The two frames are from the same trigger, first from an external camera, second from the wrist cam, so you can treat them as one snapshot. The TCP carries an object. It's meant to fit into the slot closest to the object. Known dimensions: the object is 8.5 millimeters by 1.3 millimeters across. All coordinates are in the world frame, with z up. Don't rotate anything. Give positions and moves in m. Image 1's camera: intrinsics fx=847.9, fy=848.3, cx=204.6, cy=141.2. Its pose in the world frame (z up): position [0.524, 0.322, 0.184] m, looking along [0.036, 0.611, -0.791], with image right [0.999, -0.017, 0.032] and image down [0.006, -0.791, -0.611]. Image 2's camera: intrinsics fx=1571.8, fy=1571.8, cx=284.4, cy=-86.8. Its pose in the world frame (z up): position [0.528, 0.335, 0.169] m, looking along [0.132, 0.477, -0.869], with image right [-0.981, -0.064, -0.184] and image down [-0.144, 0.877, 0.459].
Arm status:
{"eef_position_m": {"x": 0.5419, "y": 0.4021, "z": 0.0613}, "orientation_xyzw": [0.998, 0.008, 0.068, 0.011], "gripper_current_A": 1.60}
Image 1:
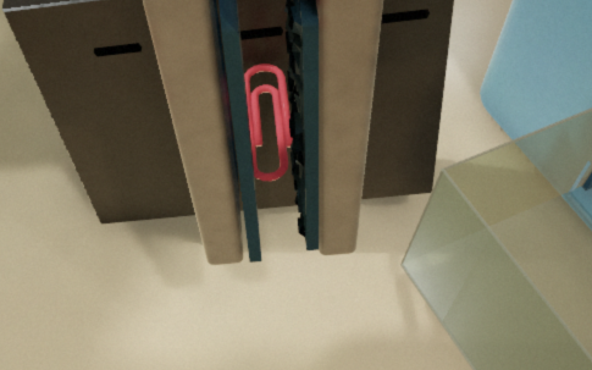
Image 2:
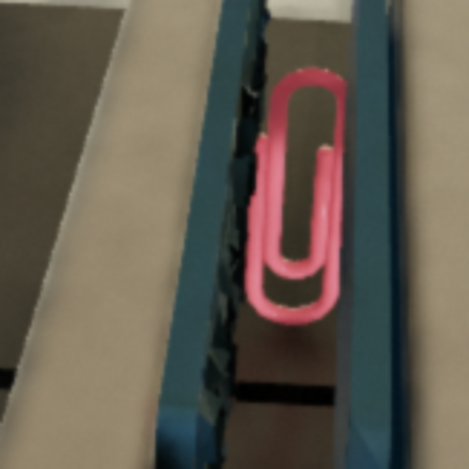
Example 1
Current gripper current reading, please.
1.60 A
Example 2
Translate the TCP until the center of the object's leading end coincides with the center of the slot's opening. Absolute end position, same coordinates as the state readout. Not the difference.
{"x": 0.5405, "y": 0.4028, "z": 0.0693}
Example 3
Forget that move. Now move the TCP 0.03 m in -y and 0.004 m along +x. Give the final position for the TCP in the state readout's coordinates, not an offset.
{"x": 0.5459, "y": 0.3721, "z": 0.0613}
